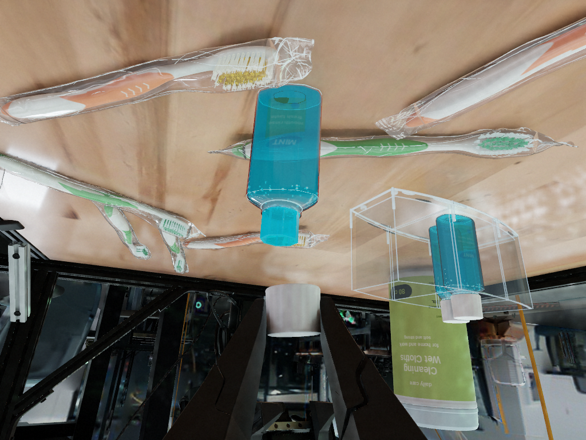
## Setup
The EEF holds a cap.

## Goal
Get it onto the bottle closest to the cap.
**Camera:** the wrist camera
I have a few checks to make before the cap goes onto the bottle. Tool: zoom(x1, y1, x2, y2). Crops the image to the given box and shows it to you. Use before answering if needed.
zoom(230, 190, 390, 350)
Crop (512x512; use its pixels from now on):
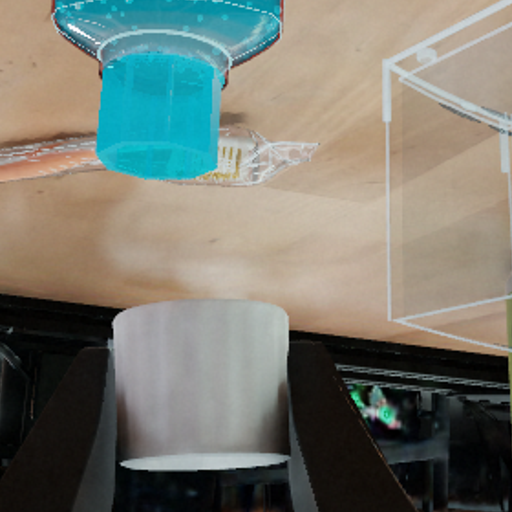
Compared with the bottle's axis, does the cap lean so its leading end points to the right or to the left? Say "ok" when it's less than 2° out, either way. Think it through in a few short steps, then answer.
Leading end at (200, 317)
10 mm back along its center line: (203, 395)
If it were straight, that would be at (196, 395)
The difference has a component of 6.9 px to the right
At about 7.78 px/mm, that's 6.9 / 7.78 = 0.9 mm
Its rear end leans asin(0.9 / 10) = 5° that way, so its leading end points to the left
Answer: Left
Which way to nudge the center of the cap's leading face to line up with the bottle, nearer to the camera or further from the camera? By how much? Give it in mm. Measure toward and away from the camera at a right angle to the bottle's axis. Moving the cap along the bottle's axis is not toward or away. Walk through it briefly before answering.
Leading end at (200, 317), bottle at (156, 161)
Gap along the axis ≈ 23.7 mm
Pushed straight on, it lands at (209, 147)
Its miss has a component of 17.2 px nearer to the camera
Scale that way ≈ 2.29 px/mm
Offset = 17.2 / 2.29 = 7.5 mm
Answer: 7.5 mm further
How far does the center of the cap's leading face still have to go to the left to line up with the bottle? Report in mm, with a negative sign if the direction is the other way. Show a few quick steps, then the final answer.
Leading end at (200, 317), bottle at (156, 161)
Gap along the axis ≈ 23.7 mm
Pushed straight on, it lands at (209, 147)
Its miss has a component of 52.2 px to the right
Scale that way ≈ 6.97 px/mm
Offset = 52.2 / 6.97 = 7.5 mm
Answer: +7.5
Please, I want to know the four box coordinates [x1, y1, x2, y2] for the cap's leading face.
[113, 297, 287, 334]
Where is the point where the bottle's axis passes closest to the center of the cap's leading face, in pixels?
(144, 324)
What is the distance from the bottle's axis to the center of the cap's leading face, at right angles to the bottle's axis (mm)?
10.6
